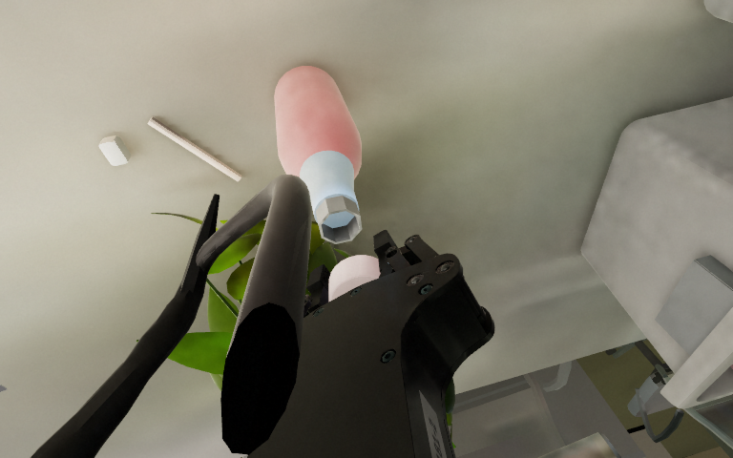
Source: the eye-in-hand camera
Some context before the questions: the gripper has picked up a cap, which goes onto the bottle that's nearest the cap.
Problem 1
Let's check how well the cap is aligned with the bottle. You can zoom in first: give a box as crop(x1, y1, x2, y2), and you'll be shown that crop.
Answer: crop(280, 180, 460, 360)
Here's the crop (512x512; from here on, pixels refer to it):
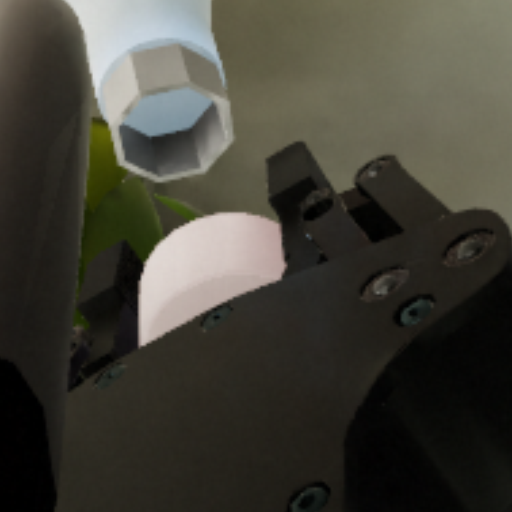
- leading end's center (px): [229, 289]
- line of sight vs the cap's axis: 36 degrees
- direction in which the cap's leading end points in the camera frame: [-0.09, -0.46, 0.89]
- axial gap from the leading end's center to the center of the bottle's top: 37.3 mm
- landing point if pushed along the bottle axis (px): [190, 148]
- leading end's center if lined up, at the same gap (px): [210, 275]
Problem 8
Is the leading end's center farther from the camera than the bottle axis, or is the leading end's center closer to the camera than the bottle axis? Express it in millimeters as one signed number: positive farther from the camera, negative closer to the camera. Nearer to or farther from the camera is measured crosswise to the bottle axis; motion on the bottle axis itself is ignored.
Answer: 4.7
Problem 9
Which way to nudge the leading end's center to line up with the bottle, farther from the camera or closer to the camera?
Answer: closer
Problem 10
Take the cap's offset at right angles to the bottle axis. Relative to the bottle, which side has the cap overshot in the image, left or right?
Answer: Right
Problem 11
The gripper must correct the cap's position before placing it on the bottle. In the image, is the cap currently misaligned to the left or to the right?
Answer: To the right
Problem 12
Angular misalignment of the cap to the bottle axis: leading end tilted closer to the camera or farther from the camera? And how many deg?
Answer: farther, 13 degrees
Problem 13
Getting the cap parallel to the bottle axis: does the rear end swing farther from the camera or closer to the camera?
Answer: farther
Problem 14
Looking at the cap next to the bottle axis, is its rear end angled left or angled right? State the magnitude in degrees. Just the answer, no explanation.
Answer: left, 5 degrees
